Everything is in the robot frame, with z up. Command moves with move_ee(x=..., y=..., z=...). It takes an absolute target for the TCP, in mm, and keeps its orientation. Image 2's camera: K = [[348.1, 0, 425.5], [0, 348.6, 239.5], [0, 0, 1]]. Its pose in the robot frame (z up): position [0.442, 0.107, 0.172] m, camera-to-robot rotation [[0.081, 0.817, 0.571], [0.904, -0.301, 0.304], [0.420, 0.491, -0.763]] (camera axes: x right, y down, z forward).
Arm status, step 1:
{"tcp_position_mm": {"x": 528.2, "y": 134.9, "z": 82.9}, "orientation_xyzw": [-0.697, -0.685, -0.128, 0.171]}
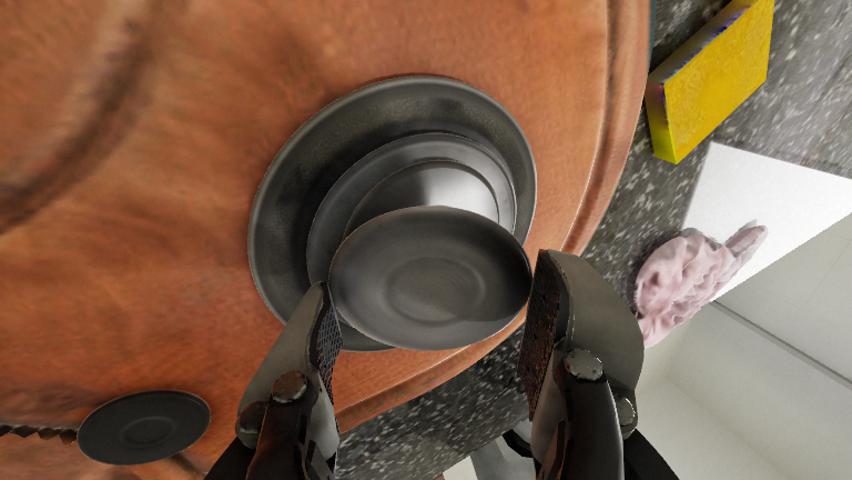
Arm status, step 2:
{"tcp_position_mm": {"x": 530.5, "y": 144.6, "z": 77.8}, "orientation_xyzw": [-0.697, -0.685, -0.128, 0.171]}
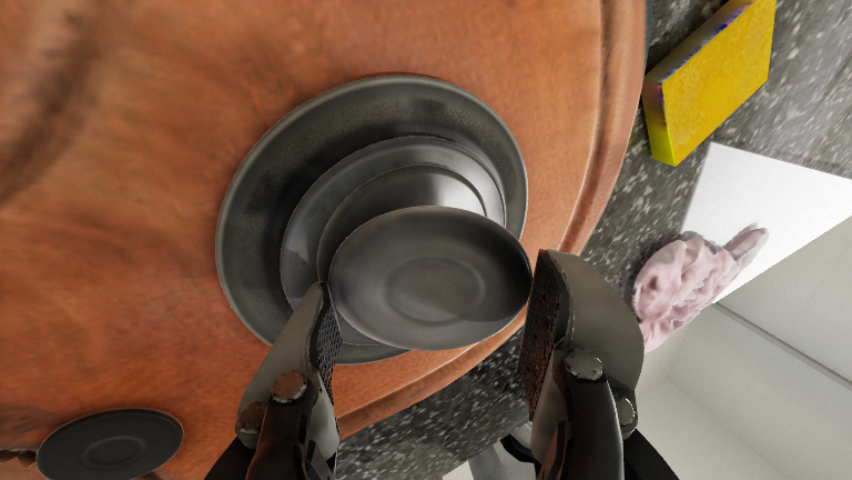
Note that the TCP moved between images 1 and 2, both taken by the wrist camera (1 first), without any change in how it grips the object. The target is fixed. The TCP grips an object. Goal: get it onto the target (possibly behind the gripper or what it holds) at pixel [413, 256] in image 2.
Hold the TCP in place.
move_ee(x=530.5, y=144.6, z=77.8)

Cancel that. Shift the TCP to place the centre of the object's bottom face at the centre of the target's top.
move_ee(x=526.3, y=144.9, z=61.4)
